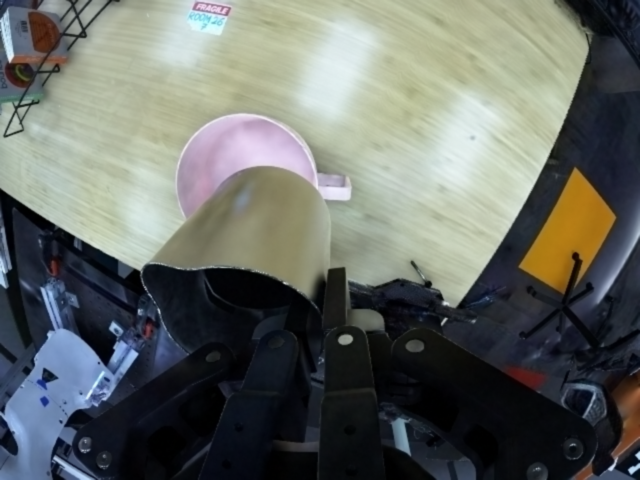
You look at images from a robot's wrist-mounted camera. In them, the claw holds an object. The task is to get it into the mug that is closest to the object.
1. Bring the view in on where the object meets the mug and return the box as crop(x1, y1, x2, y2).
crop(130, 50, 520, 440)
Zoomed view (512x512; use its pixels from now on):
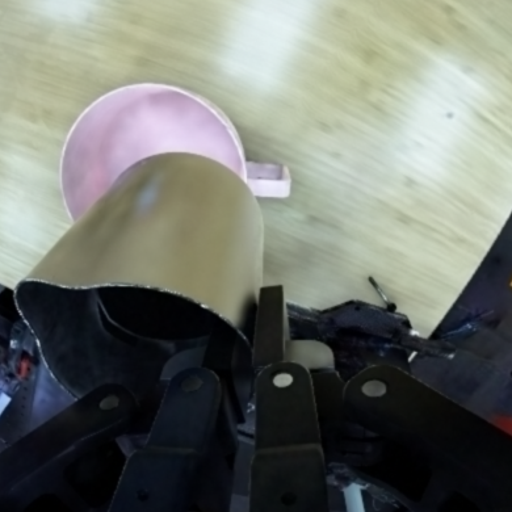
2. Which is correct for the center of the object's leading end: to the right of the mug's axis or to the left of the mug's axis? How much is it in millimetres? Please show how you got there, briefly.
Leading end at (181, 227), mug at (147, 183)
Gap along the axis ≈ 63.3 mm
Pushed straight in, it lands at (199, 190)
Its miss has a component of 52.1 px to the right
Scale that way ≈ 1.56 px/mm
Offset = 52.1 / 1.56 = 33.4 mm
Final answer: Right, 33.4 mm
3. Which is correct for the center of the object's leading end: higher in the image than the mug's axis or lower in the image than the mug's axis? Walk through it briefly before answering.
Leading end at (181, 227), mug at (147, 183)
Gap along the axis ≈ 63.3 mm
Pushed straight in, it lands at (199, 190)
Its miss has a component of 7.6 px toward the bottom of the picture
Scale that way ≈ 1.55 px/mm
Offset = 7.6 / 1.55 = 4.9 mm
Final answer: Lower
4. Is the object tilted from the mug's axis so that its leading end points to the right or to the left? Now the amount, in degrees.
Left, 1°
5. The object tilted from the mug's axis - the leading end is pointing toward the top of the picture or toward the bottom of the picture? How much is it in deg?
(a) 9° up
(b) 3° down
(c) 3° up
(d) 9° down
a
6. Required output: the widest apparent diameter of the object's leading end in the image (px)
159 px
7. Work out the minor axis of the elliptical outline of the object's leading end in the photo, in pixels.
137 px
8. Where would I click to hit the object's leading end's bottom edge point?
(188, 290)
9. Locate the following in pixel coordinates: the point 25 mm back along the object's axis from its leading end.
(173, 258)
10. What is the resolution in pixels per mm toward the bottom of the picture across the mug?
1.5
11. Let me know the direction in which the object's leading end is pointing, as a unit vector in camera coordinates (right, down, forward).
[-0.01, -0.55, 0.84]
